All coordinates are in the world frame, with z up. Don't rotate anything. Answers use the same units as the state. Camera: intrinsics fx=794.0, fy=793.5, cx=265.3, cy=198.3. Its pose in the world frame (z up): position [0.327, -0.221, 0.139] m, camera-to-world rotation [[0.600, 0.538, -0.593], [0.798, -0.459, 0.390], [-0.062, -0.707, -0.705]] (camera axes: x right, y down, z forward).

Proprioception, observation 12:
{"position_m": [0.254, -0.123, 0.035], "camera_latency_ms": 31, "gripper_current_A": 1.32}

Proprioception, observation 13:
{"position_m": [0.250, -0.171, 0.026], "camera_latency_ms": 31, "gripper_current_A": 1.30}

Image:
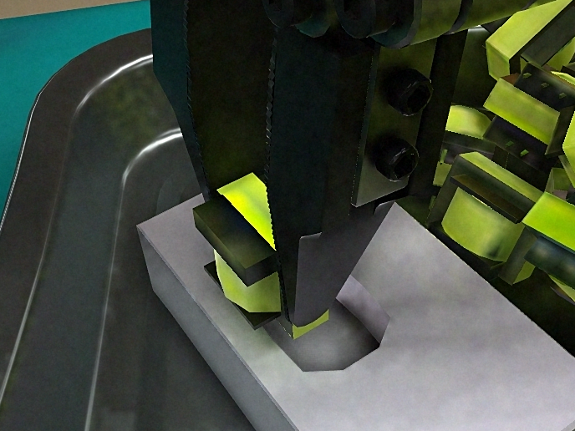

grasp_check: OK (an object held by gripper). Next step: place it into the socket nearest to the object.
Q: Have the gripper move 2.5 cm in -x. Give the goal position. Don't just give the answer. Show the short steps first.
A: Now at [0.250, -0.171, 0.026]
Move by [-0.025, 0.000, 0.000]
x: 0.250 - 0.025 = 0.225
y: -0.171 + 0.000 = -0.171
z: 0.026 + 0.000 = 0.026
Answer: [0.225, -0.171, 0.026]
